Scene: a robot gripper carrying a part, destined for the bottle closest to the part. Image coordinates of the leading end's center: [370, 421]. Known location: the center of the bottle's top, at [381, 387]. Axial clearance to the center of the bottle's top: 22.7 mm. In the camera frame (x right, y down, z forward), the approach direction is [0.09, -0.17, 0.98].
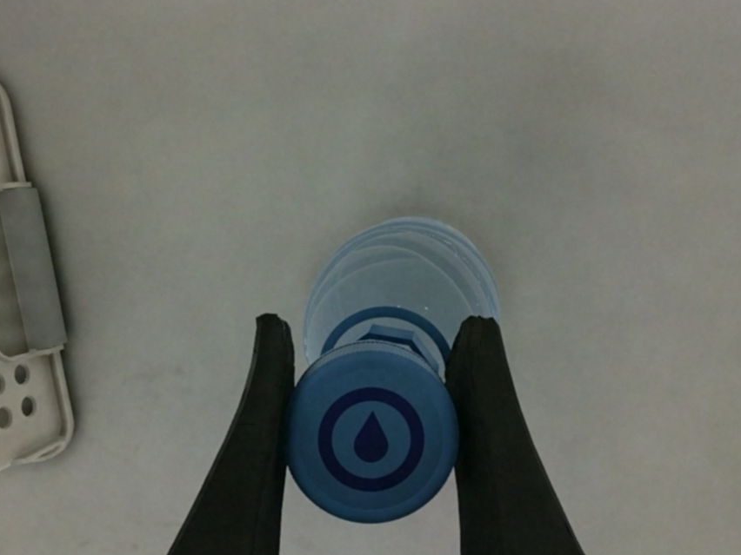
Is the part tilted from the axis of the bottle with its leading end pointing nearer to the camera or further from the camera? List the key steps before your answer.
If it were straight, the part would be seen about 20° from end-on
It's seen about 13° from end-on
Its rear end leans 20 - 13 = 7° nearer to the camera, so its leading end points further from the camera
Answer: Further
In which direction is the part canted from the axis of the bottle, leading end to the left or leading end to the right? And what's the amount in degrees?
5° left
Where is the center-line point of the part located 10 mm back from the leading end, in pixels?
[371, 434]
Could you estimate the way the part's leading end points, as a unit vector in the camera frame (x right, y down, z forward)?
[-0.03, -0.08, 1.00]
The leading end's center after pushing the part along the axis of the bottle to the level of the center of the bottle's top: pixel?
[381, 388]
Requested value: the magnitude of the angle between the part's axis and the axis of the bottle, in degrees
9
